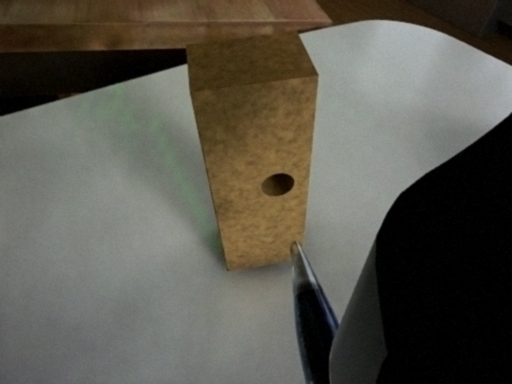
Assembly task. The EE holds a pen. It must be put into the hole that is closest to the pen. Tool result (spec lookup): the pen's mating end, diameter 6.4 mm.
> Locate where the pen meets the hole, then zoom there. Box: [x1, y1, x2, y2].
[140, 110, 360, 330]
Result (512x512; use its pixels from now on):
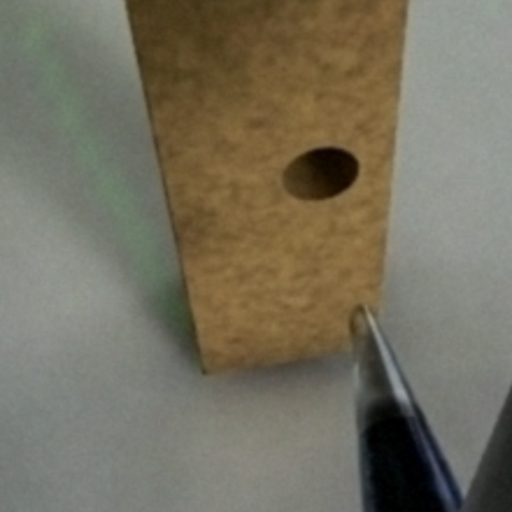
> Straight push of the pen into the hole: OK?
Not yet. Swing the pen's tail end 7 degrees away from the camera, pivoting on its leading end. Move the pen 0.003 m away from the camera. Then slide it straight in.
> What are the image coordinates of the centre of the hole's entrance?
(320, 174)
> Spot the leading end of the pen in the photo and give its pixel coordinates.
(359, 309)
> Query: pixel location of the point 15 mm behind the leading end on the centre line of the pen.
(385, 408)
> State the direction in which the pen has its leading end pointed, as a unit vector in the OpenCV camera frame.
[-0.13, -0.67, 0.73]
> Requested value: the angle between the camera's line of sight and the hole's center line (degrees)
49
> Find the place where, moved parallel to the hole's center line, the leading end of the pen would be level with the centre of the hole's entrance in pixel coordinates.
(319, 163)
